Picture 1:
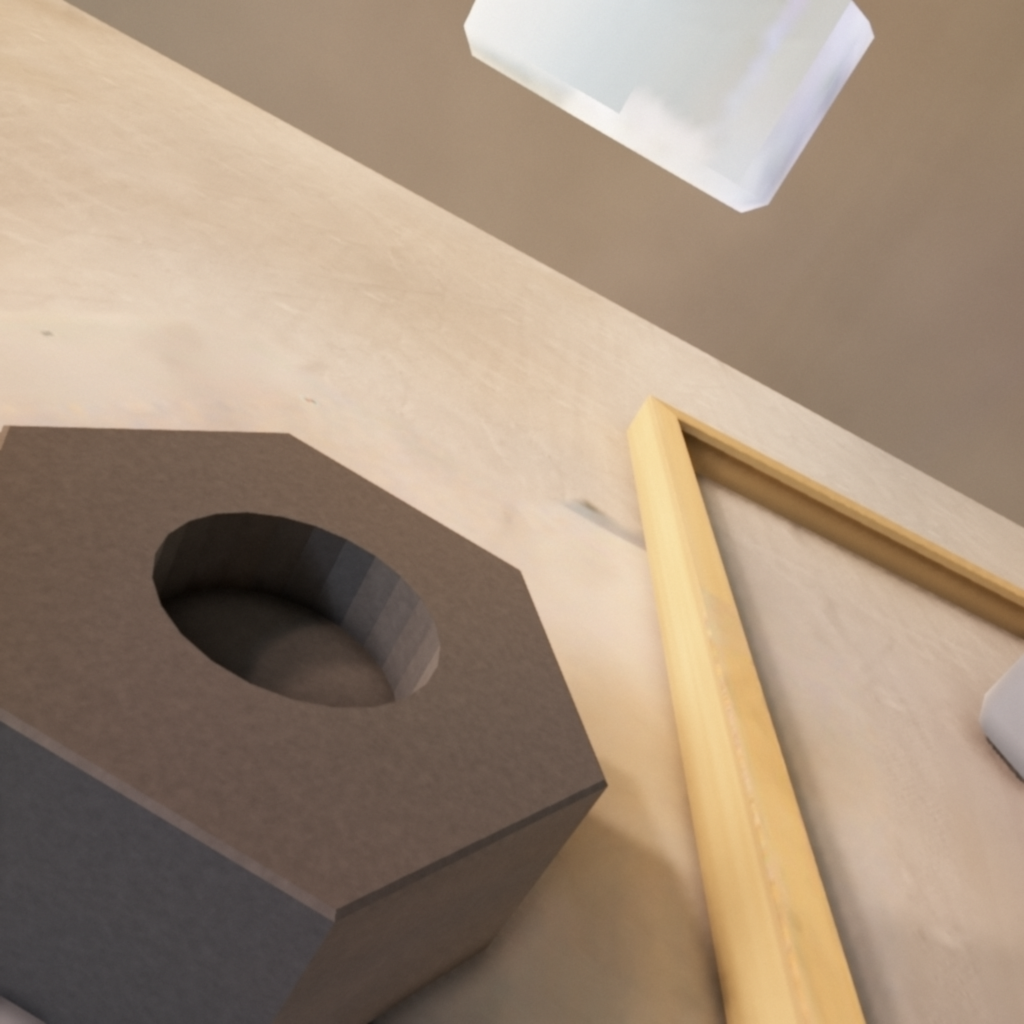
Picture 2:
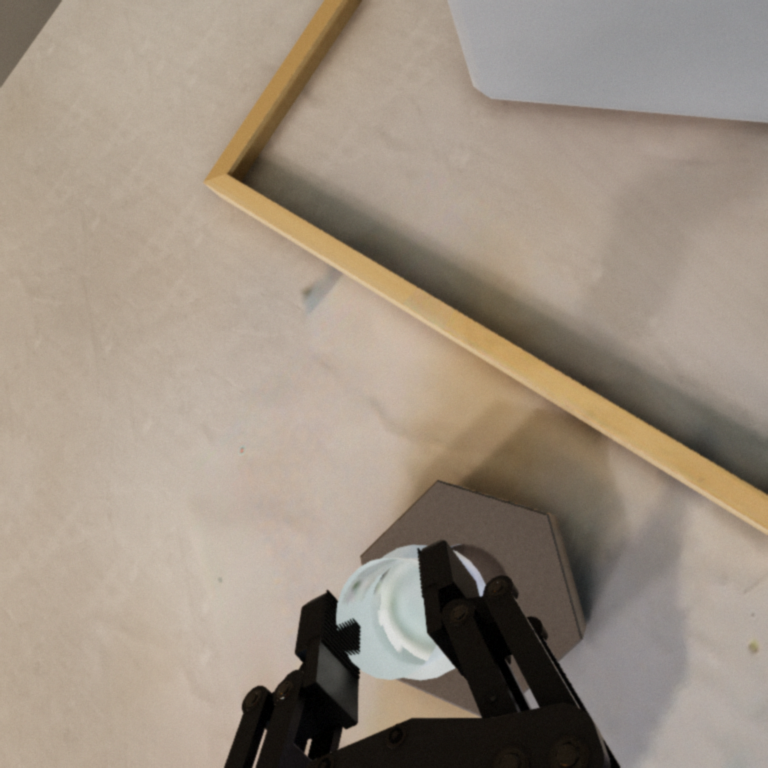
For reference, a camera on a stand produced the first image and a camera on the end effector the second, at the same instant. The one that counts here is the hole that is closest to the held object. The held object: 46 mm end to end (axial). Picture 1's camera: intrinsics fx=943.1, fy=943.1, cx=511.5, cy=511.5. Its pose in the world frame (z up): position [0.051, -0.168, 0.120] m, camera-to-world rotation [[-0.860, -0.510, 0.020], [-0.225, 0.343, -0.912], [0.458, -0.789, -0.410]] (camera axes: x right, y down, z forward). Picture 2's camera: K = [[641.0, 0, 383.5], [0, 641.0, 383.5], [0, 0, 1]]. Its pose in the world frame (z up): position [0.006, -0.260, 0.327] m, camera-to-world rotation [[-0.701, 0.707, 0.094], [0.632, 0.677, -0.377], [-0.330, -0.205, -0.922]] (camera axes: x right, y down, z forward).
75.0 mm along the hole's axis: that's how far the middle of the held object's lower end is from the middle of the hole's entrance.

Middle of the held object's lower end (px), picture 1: x=609, y=135
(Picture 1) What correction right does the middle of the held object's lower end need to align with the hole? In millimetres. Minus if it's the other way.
-7.5
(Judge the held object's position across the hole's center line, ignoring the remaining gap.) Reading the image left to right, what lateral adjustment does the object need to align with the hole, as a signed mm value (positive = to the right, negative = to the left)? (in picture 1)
-7.5 mm
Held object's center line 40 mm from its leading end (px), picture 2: x=393, y=618
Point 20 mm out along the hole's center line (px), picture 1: x=359, y=491
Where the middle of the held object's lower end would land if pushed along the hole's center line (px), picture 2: x=479, y=586
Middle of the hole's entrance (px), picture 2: x=463, y=595
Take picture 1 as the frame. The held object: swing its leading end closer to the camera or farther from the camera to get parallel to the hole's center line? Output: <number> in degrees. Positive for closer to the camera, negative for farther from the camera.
-2
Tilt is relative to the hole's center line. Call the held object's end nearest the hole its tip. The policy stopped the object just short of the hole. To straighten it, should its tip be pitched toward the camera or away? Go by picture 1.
Its tip should be pitched away from the camera.
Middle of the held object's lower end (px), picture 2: x=435, y=606
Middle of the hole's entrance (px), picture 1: x=305, y=601
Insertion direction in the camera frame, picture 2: [0.33, 0.20, 0.92]
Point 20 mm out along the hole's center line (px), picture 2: x=452, y=599
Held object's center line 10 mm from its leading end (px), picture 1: x=657, y=45
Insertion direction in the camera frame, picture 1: [-0.46, 0.79, 0.41]
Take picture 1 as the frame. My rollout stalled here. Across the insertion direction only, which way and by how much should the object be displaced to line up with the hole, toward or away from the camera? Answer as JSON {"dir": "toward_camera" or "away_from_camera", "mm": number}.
{"dir": "away_from_camera", "mm": 3.3}
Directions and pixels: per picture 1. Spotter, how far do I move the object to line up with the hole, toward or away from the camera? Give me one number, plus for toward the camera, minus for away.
-3.3 mm
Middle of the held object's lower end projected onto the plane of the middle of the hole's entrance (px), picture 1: x=346, y=635
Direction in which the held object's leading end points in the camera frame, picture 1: [-0.47, 0.80, 0.37]
